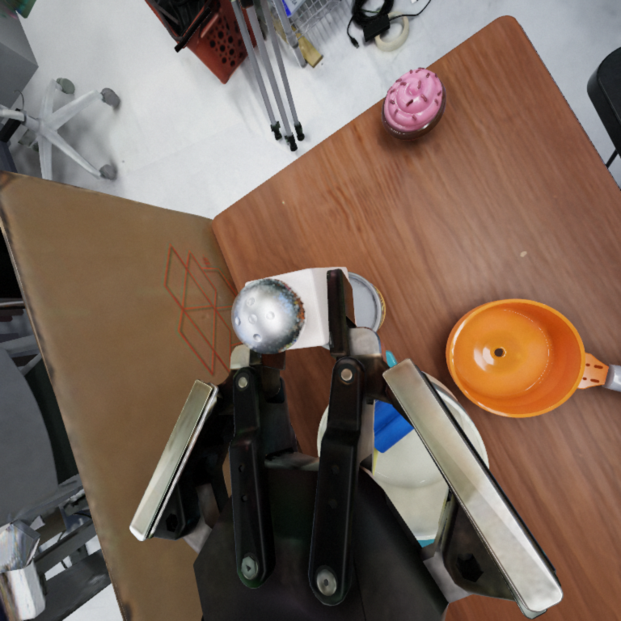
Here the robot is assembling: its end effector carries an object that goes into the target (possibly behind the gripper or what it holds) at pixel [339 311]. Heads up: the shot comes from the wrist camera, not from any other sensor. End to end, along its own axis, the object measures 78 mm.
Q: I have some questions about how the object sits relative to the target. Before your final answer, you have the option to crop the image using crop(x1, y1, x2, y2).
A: crop(220, 140, 480, 400)
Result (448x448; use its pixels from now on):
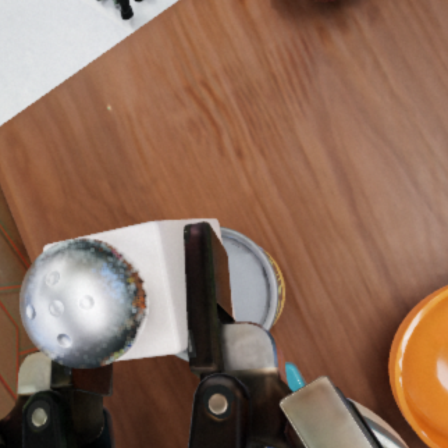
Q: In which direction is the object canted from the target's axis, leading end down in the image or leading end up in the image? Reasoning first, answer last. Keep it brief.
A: Leading end at (177, 280)
50 mm back along its center line: (118, 294)
If it were straight, that would be at (113, 281)
The difference has a component of 13.0 px down in the image
At about 4.27 px/mm, that's 13.0 / 4.27 = 3.0 mm
Its back end leans asin(3.0 / 50) = 3° that way, so its leading end points up in the image
Final answer: up
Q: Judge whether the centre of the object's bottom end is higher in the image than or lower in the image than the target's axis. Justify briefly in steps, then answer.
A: Leading end at (177, 280), target at (205, 295)
Gap along the axis ≈ 65.7 mm
Pushed straight in, it lands at (219, 279)
Its miss has a component of 15.9 px up in the image
Scale that way ≈ 2.13 px/mm
Offset = 15.9 / 2.13 = 7.5 mm
Final answer: higher
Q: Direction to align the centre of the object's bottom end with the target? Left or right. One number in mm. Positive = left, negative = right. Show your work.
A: Leading end at (177, 280), target at (205, 295)
Gap along the axis ≈ 65.7 mm
Pushed straight in, it lands at (219, 279)
Its miss has a component of 13.1 px right
Scale that way ≈ 2.09 px/mm
Offset = 13.1 / 2.09 = 6.3 mm
Final answer: 6.3
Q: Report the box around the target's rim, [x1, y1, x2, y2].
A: [147, 232, 269, 357]
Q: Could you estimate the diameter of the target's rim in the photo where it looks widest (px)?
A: 125
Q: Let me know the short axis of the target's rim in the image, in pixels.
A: 122
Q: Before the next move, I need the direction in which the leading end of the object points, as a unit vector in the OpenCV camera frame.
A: [0.32, -0.09, 0.94]
